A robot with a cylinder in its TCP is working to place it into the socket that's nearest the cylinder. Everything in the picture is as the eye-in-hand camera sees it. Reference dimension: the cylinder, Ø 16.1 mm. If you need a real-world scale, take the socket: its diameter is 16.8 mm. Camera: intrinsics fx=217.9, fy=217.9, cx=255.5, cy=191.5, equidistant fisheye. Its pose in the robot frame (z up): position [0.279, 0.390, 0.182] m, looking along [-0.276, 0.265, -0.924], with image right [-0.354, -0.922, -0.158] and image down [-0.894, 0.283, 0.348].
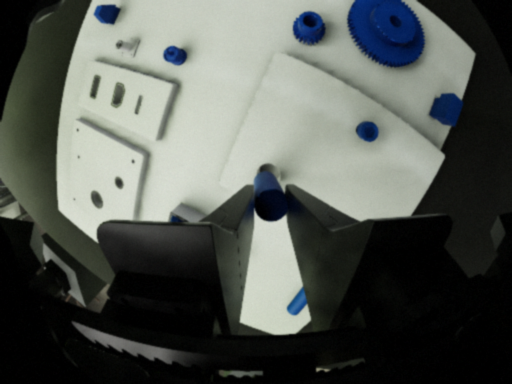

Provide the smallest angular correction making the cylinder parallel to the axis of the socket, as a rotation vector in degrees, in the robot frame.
[-12, -2, 0]
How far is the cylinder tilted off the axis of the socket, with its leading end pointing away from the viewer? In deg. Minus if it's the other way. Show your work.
Leading end at (265, 182)
30 mm back along its center line: (268, 194)
If it were straight, that would be at (258, 199)
The difference has a component of 7.5 px toward the viewer
At about 1.68 px/mm, that's 7.5 / 1.68 = 4.5 mm
Its rear end leans asin(4.5 / 30) = 9° that way, so its leading end points away from the viewer
=> 9
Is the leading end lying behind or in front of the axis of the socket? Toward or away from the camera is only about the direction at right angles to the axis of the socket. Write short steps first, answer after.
Leading end at (265, 182), socket at (268, 175)
Gap along the axis ≈ 7.5 mm
Pushed straight in, it lands at (266, 179)
Its miss has a component of 4.8 px away from the viewer
Scale that way ≈ 1.34 px/mm
Offset = 4.8 / 1.34 = 3.6 mm
=> behind
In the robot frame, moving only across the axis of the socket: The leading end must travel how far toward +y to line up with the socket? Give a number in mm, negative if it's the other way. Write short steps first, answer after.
Move to the right ≈ 0.2 mm, along [-0.64, -0.77, 0.00]
Move away from the viewer ≈ -3.6 mm, along [-0.77, 0.64, 0.00]
y: 0.2 × -0.77 + -3.6 × 0.64 = -2.5 mm
=> -2.5
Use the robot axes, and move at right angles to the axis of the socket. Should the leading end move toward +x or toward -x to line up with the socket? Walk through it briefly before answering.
Move to the right ≈ 0.2 mm, along [-0.64, -0.77, 0.00]
Move away from the viewer ≈ -3.6 mm, along [-0.77, 0.64, 0.00]
x: 0.2 × -0.64 + -3.6 × -0.77 = 2.6 mm
=> +x
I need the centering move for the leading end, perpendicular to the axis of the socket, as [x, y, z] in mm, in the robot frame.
[2.6, -2.5, 0.0]
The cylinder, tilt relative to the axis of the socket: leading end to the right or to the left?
left
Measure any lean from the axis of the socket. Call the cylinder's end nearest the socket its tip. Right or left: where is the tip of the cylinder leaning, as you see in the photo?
left
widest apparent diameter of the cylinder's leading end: 24 px
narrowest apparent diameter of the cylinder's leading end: 23 px
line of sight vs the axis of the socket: 17°
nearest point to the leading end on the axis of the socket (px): (267, 178)
